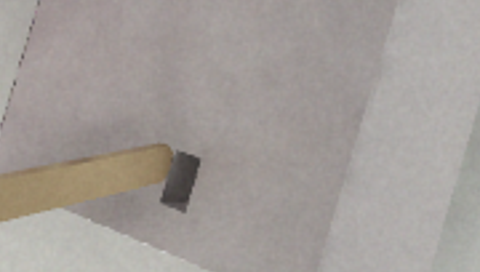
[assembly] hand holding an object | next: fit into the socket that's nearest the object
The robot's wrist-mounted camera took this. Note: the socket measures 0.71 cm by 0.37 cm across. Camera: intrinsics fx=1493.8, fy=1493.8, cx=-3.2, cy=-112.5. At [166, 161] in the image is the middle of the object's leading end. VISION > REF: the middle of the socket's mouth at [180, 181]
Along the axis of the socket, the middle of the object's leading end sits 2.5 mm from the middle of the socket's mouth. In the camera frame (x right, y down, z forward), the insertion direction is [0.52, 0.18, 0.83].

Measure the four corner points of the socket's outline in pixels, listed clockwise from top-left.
[175, 149], [201, 159], [185, 213], [159, 203]

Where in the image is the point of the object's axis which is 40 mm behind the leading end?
[6, 196]

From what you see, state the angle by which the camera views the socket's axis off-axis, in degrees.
25°

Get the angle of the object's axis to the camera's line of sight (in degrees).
25°

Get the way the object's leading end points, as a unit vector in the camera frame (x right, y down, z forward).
[0.51, 0.06, 0.86]

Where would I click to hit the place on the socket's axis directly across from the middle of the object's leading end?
[172, 180]

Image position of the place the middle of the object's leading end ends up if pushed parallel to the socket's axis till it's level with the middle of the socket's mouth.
[174, 161]

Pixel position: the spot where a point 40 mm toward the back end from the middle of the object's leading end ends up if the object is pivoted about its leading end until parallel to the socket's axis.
[2, 150]

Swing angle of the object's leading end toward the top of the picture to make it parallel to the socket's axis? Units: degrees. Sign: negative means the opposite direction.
-7

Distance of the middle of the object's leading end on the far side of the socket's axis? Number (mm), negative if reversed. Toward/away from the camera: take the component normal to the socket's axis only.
0.9

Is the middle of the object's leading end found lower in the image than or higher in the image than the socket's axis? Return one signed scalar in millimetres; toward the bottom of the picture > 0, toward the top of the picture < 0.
-2.4

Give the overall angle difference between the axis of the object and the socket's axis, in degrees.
7°
